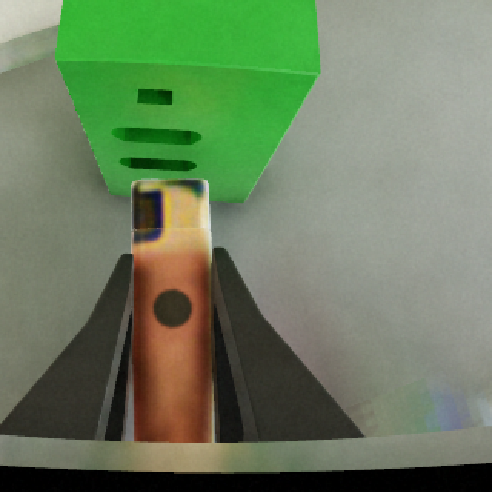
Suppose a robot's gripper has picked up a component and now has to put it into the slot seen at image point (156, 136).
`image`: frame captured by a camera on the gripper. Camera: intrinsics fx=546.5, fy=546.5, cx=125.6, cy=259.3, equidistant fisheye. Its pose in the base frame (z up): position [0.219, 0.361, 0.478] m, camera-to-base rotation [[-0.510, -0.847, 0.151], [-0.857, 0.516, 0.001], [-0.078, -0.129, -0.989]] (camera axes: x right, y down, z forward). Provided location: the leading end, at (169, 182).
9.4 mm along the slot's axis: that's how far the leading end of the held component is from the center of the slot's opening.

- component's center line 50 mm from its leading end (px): (173, 356)
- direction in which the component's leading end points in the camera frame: [-0.01, -0.99, 0.11]
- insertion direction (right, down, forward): [0.07, -0.99, 0.12]
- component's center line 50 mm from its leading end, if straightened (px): (158, 356)
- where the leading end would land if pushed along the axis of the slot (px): (171, 151)

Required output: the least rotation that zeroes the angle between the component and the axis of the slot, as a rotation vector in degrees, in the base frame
[1, 1, -5]

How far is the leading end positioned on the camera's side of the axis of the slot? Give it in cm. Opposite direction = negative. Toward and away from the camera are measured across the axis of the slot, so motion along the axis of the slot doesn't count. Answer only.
-1.22

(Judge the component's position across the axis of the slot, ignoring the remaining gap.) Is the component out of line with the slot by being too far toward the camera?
No

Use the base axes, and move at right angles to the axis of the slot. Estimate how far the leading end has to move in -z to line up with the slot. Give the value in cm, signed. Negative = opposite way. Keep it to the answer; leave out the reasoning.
-1.23

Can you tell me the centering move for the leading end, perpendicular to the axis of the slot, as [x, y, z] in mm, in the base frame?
[2.3, 3.3, 12.3]

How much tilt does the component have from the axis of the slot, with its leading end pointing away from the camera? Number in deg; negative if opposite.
-1.1

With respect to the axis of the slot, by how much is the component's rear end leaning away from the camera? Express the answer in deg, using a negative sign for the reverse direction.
1.1
